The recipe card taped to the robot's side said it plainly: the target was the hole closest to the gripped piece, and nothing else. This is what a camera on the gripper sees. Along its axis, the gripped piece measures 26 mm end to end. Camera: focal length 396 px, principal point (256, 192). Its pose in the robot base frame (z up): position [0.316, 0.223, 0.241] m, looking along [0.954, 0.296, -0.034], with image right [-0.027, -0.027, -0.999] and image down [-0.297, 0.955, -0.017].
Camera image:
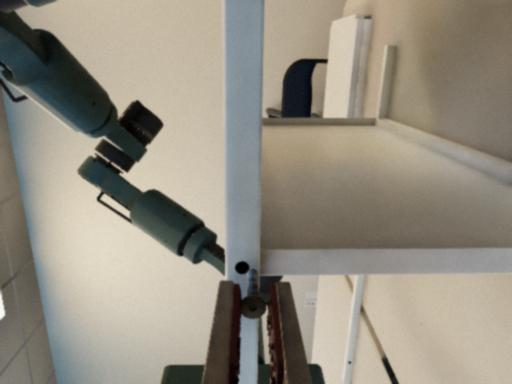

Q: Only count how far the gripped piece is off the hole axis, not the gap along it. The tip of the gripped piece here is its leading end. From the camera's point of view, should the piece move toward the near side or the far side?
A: Toward the near side.
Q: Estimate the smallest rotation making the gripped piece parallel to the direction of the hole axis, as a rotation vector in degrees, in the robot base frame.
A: [0, -1, 1]
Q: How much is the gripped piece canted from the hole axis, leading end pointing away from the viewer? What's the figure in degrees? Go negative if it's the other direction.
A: -1
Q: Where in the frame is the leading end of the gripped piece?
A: (252, 272)
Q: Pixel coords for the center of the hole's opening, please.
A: (242, 267)
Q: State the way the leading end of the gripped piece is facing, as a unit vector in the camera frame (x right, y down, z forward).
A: [-0.02, -0.32, 0.95]
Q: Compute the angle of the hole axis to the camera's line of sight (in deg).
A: 28
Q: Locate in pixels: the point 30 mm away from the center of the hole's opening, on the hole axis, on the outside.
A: (241, 306)
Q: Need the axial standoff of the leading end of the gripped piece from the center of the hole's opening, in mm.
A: 1.9
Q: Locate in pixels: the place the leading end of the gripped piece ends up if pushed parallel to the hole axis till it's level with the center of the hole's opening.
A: (252, 270)
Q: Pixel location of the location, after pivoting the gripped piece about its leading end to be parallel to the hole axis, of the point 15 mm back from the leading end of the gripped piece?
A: (253, 291)
